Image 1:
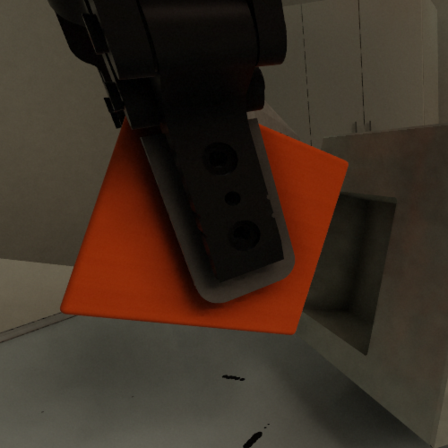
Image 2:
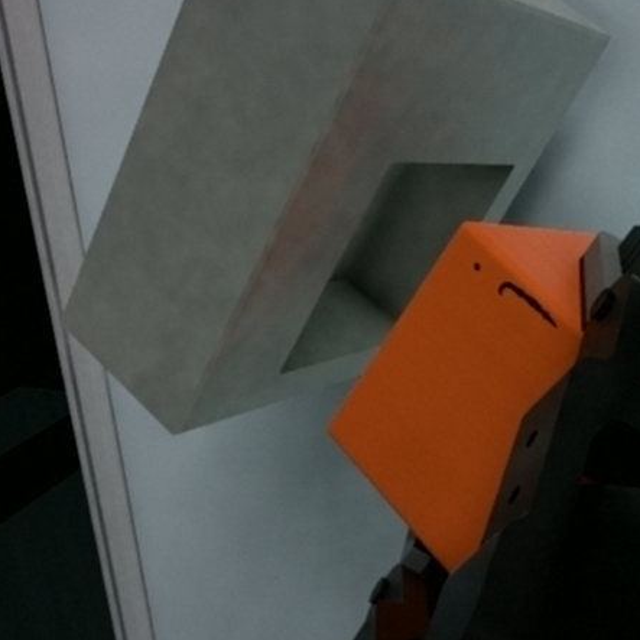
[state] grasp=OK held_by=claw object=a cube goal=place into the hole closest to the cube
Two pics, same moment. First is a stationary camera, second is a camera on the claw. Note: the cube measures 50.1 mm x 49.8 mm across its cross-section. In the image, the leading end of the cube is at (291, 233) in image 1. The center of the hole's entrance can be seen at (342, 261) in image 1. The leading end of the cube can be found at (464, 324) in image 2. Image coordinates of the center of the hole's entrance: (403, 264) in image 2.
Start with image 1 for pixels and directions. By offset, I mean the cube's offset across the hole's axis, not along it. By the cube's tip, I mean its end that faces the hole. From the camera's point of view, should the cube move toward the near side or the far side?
Toward the far side.
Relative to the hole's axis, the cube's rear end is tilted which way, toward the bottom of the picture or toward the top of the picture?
up
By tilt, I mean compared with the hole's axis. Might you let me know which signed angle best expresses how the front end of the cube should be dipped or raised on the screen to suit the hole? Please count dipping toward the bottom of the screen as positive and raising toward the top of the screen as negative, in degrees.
-7°
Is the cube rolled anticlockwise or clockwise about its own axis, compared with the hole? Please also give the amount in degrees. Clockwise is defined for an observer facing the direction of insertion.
clockwise, 2 deg
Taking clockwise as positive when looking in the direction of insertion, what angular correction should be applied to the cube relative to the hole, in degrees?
-2°
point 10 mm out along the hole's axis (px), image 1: (317, 259)
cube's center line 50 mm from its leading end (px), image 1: (103, 184)
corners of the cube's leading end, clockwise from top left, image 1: (288, 159), (351, 162), (295, 337), (247, 286)
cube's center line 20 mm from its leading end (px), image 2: (532, 392)
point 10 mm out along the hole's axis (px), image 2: (437, 292)
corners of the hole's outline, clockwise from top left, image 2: (391, 161), (516, 164), (412, 336), (277, 375)
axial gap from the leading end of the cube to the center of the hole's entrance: 21.9 mm
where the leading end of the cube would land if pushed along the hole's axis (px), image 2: (387, 259)
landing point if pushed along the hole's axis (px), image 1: (348, 241)
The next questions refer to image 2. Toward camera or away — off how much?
7.9 mm toward the camera.
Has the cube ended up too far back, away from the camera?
No
